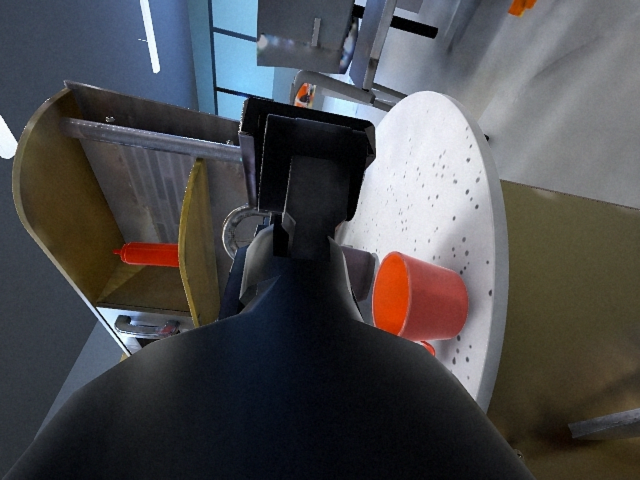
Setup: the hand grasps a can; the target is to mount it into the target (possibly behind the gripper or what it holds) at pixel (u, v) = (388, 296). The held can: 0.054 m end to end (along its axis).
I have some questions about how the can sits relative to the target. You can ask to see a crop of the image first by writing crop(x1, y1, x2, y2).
crop(300, 130, 570, 400)
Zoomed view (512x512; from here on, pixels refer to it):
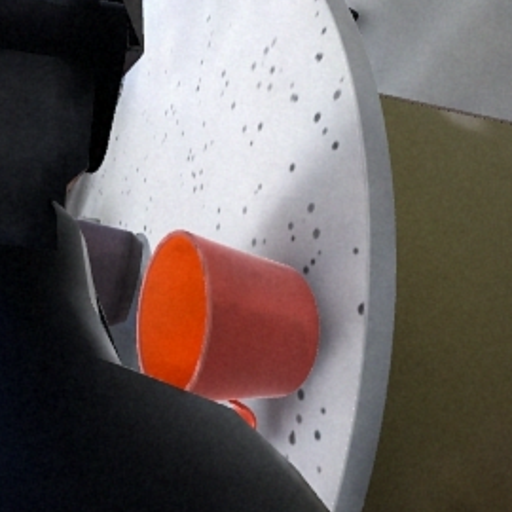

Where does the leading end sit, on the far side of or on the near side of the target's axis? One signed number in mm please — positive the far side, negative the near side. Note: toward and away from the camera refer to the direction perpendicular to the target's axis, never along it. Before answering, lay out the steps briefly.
Leading end at x=133, y=282, target at x=167, y=314
Gap along the axis ≈ 22.8 mm
Pushed straight in, it lands at x=207, y=292
Its miss has a component of 38.4 px to the near side
Scale that way ≈ 1.4 px/mm
Offset = 38.4 / 1.4 = 27.4 mm
Final answer: -27.4

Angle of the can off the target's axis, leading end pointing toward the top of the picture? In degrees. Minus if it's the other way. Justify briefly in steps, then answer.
Leading end at x=133, y=282
10 mm back along its center line: x=98, y=273
If it were straight, that would be at x=99, y=277
The difference has a component of 4.1 px toward the top of the picture
At about 3.55 px/mm, that's 4.1 / 3.55 = 1.2 mm
Its back end leans asin(1.2 / 10) = 7° that way, so its leading end points toward the bottom of the picture
Final answer: -7

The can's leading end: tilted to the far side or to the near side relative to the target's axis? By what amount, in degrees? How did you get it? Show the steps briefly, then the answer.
Leading end at x=133, y=282
10 mm back along its center line: x=98, y=273
If it were straight, that would be at x=99, y=277
The difference has a component of 2.4 px to the far side
At about 0.99 px/mm, that's 2.4 / 0.99 = 2.4 mm
Its back end leans asin(2.4 / 10) = 14° that way, so its leading end points to the near side
Final answer: Near side, 14°

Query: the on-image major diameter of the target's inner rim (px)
163 px

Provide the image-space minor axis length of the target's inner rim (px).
66 px

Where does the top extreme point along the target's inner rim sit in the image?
x=174, y=235
